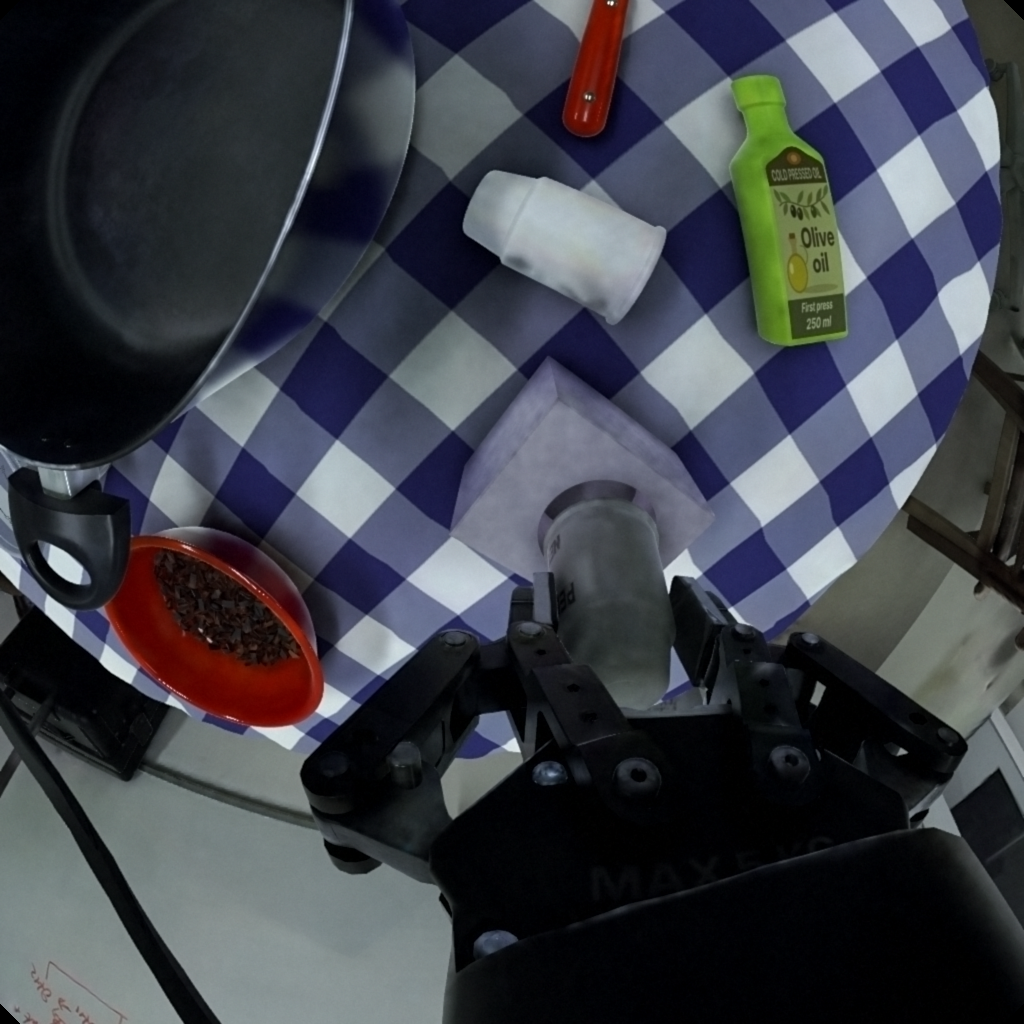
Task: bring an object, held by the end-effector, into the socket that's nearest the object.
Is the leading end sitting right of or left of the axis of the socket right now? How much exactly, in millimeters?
right, 0.2 mm
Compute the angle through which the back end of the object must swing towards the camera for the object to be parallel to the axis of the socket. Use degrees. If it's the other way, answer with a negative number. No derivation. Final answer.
2
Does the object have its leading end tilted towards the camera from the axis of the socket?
yes
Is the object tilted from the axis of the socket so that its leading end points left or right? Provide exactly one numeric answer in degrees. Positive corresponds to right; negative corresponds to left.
3
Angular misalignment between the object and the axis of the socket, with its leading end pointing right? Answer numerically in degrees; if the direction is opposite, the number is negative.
3
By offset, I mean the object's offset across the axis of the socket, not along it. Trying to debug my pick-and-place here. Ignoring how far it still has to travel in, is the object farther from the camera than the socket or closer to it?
Farther
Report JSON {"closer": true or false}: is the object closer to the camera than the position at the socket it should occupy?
{"closer": false}
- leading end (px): [601, 545]
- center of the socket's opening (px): [598, 533]
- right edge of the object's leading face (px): [657, 533]
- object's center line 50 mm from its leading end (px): [615, 642]
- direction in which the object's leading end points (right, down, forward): [0.05, -0.56, 0.82]
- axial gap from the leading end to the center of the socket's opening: 1.9 mm
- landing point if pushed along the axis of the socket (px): [600, 542]
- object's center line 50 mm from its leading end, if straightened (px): [621, 636]
